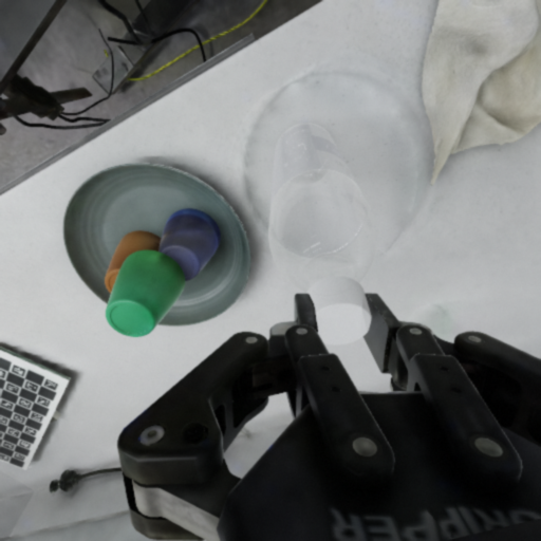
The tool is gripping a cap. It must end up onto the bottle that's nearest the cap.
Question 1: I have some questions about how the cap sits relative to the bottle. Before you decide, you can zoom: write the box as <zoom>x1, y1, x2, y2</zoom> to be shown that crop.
<zoom>260, 220, 380, 340</zoom>
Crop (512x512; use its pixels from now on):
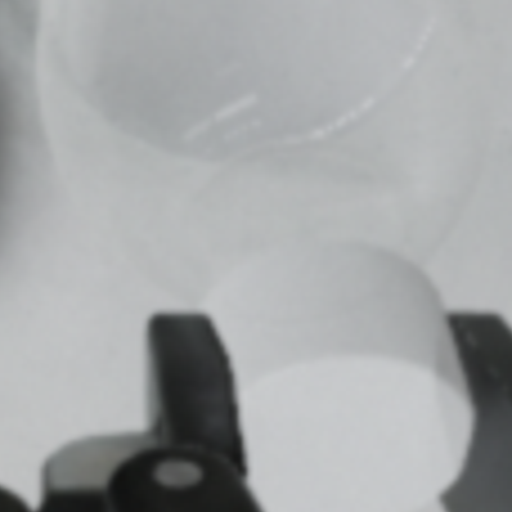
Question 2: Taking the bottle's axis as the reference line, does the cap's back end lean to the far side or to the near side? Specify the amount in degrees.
Far side, 8 degrees
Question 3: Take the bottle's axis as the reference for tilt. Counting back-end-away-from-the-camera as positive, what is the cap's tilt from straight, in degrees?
8 degrees
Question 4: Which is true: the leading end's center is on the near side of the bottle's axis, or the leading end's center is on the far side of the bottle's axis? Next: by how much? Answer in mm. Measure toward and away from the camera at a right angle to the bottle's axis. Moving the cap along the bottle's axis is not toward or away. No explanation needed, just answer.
Near side, 2 mm
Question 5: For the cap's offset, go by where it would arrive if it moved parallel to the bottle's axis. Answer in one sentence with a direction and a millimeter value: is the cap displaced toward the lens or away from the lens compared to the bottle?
It is displaced 2 mm toward the lens.
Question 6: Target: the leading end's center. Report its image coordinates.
(316, 334)
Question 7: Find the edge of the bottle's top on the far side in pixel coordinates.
(322, 354)
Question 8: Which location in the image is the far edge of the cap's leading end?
(333, 416)
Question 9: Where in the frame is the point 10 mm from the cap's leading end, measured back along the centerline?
(329, 398)
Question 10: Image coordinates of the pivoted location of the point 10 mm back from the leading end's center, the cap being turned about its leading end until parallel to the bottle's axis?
(327, 389)
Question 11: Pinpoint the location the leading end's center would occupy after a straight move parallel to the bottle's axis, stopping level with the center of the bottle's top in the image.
(298, 245)
